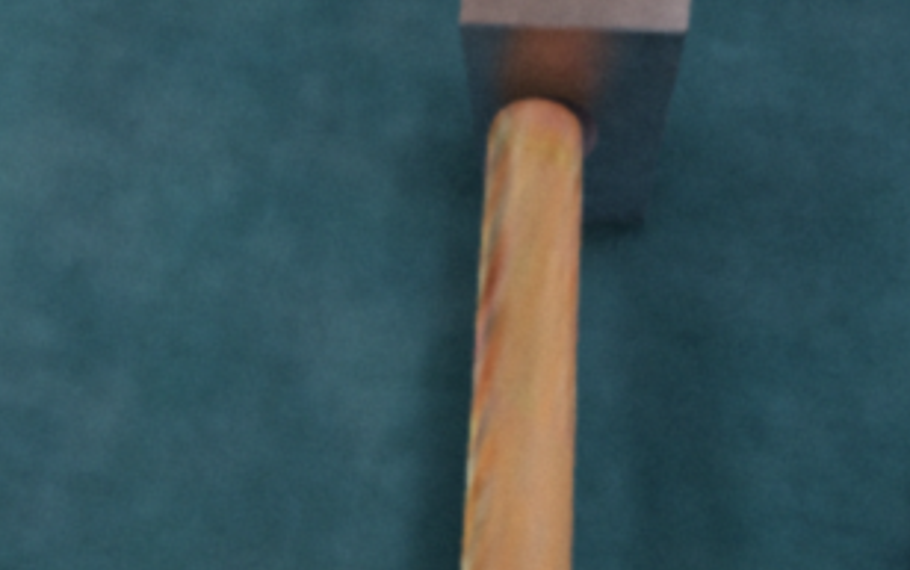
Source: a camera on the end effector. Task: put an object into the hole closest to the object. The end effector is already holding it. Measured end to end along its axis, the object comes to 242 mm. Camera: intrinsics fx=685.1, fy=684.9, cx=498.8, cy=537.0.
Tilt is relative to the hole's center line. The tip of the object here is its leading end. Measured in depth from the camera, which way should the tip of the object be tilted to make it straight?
Toward the camera

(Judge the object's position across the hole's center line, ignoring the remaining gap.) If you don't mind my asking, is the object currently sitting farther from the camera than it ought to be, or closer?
closer

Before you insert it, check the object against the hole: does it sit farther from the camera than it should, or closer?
Closer

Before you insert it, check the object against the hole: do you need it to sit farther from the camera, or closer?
Farther

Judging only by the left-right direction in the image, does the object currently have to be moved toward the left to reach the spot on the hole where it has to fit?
No

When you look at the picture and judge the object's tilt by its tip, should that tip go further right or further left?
The tip should go further right.

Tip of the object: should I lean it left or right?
Right.

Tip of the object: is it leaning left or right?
Left.
